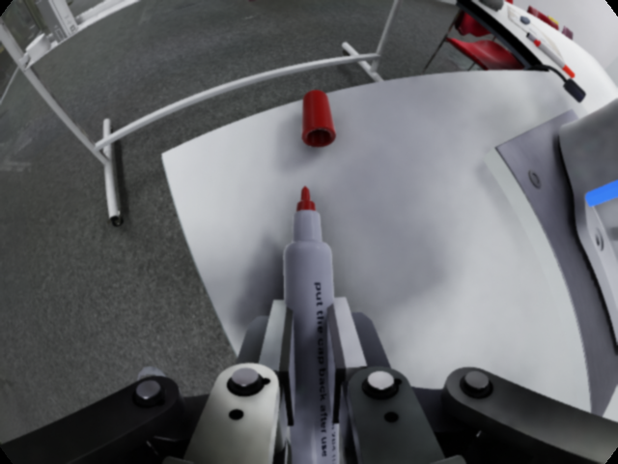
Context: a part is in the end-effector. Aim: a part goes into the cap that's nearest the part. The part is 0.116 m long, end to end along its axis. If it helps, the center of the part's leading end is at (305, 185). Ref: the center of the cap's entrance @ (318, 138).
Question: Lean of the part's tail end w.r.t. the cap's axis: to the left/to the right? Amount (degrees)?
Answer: 0°
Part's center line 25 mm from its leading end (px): (307, 248)
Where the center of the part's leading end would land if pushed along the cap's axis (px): (302, 129)

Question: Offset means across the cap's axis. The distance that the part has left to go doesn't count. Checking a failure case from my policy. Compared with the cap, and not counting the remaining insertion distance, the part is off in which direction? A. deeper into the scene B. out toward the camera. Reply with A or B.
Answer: B

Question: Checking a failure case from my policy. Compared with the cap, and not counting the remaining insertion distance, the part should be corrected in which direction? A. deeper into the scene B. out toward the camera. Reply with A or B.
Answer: A
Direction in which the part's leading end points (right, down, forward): [-0.04, -0.95, 0.30]
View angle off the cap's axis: 52°
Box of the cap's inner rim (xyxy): [306, 130, 331, 145]
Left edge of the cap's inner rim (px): (306, 138)
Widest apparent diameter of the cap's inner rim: 25 px
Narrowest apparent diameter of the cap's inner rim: 15 px
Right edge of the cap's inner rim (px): (331, 137)
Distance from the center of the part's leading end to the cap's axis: 10 mm
